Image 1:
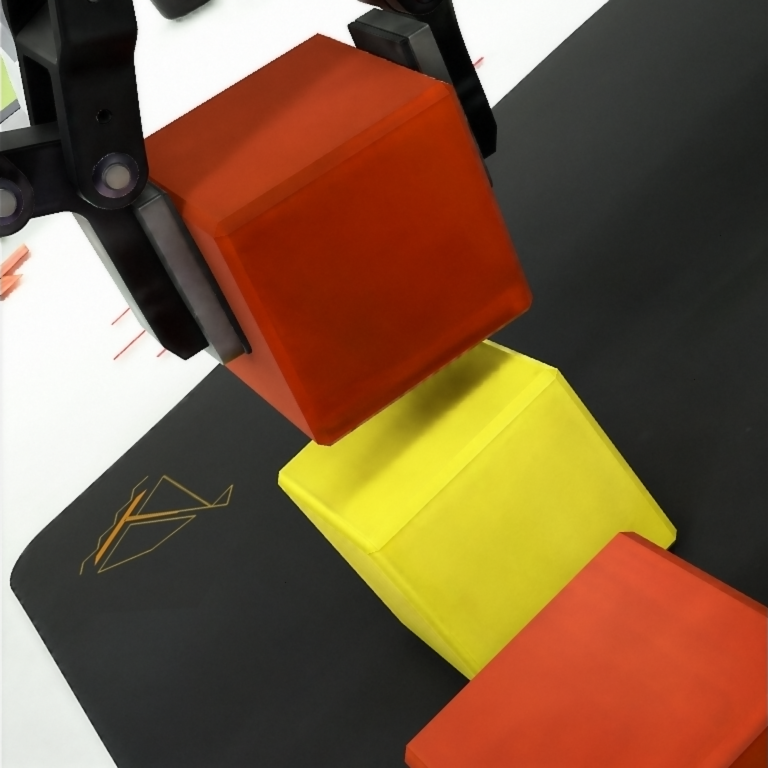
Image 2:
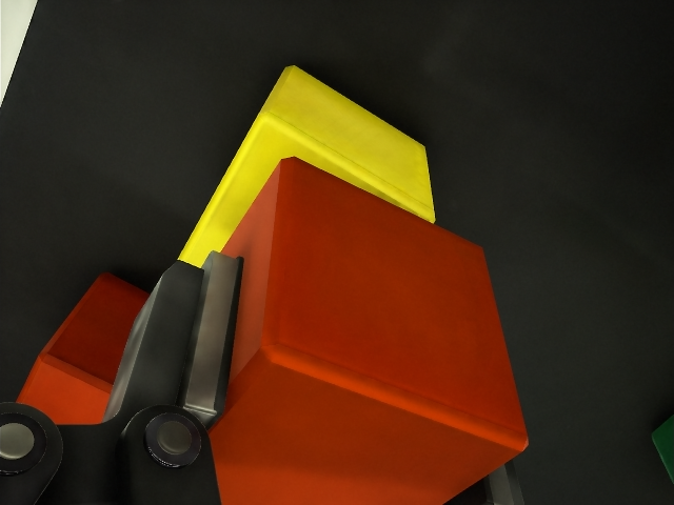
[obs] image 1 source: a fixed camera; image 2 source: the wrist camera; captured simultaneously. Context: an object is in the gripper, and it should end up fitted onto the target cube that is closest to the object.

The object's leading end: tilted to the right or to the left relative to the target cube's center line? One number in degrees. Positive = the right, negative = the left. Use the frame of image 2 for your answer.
-6
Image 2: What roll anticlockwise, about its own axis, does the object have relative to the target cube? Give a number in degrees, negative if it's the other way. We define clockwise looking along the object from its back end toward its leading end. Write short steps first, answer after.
Across its leading end, its midline runs from (233, 230) to (419, 309)
Matched to the target cube, that would run from (233, 230) to (419, 309)
So it's rolled about 0°
Final answer: 0
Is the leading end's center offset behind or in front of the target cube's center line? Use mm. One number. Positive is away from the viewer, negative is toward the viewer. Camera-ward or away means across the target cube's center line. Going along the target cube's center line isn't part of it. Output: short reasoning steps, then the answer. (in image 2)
Image 2: leading end at (332, 272), target cube at (301, 244)
Image 1: leading end at (370, 335), target cube at (405, 422)
Let g be the gap along the axis, d the offset away from image 2's camera, and s the offset to the right in image 2
s ≈ 8.4 mm
In image 2 it looks 4.6 mm out along the axis: 0.49 g + 0.87 d - 0.05 s = 4.6
In image 1 it looks 17.5 mm out along the axis: 0.88 g - 0.4 d + 0.24 s = 17.5
Solving: g = 16.1 mm, d = -3.3 mm
Final answer: -3.3
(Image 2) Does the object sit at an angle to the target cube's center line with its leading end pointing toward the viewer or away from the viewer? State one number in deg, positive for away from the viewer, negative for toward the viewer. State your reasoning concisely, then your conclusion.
Leading end at (332, 272)
30 mm back along its center line: (330, 381)
If it were straight, that would be at (320, 353)
The difference has a component of 28.1 px away from the viewer
At about 4.12 px/mm, that's 28.1 / 4.12 = 6.8 mm
Its back end leans asin(6.8 / 30) = 13° that way, so its leading end points toward the viewer
Final answer: -13
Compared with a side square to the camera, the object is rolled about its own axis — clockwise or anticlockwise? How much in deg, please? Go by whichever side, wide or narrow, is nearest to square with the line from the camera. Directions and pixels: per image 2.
clockwise, 30°
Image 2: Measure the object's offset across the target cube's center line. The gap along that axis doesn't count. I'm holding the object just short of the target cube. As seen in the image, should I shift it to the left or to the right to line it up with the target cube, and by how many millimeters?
To the left, 8.4 mm
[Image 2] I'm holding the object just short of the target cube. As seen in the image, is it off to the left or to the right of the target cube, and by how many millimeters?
To the right, 8.4 mm
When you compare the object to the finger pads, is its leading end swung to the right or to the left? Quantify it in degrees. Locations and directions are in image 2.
left, 1°
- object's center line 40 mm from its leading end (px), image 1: (293, 165)
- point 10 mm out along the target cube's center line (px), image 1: (376, 387)
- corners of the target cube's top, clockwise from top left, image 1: (273, 473), (438, 316), (553, 365), (365, 547)
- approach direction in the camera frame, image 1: [0.57, 0.70, 0.44]
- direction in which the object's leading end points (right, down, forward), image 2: [0.00, -0.68, 0.73]
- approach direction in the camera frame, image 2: [0.07, -0.48, 0.87]
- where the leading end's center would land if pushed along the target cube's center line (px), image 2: (336, 239)
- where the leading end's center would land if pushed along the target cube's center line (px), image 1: (416, 392)
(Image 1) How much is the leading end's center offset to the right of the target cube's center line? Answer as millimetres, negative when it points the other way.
5.5
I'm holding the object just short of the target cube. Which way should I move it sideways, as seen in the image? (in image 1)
Left.
